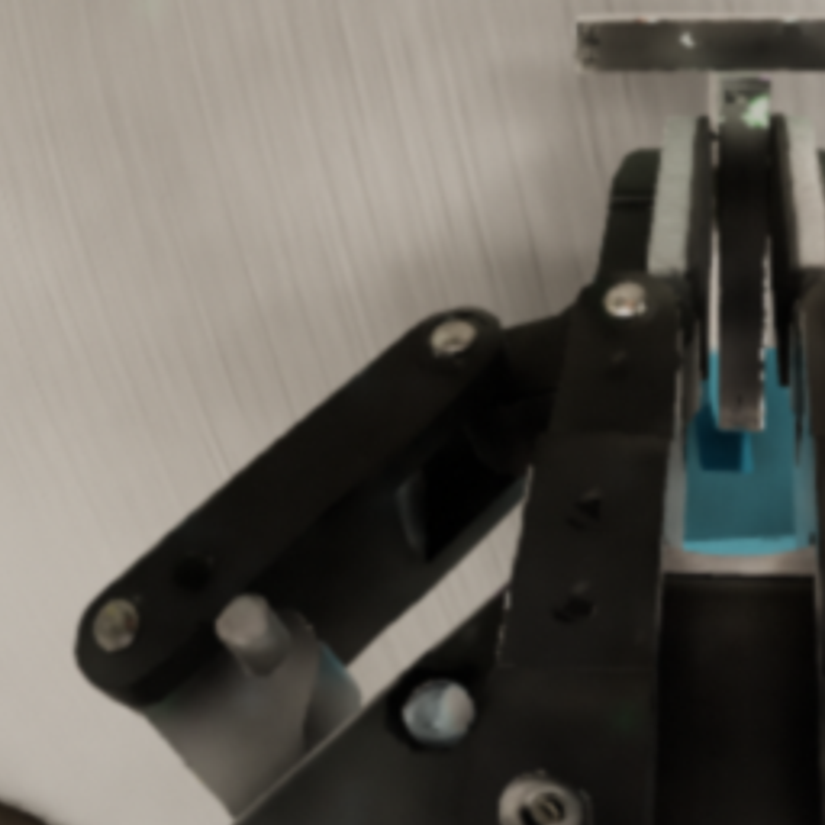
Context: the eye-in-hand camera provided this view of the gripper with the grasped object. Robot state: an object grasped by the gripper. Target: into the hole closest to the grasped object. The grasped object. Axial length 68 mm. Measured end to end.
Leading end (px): [735, 413]
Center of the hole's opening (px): [722, 437]
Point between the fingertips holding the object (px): [742, 162]
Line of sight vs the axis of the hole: 36°
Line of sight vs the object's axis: 61°
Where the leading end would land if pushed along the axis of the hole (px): [735, 438]
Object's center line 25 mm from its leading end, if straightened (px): [738, 313]
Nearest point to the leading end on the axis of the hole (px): [722, 412]
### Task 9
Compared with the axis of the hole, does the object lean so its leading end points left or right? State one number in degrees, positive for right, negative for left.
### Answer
1
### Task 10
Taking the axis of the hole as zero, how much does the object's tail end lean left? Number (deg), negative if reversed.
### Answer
1
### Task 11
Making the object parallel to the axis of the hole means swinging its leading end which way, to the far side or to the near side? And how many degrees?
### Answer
23° to the far side
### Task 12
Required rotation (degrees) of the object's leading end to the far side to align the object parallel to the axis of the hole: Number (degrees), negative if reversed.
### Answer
23
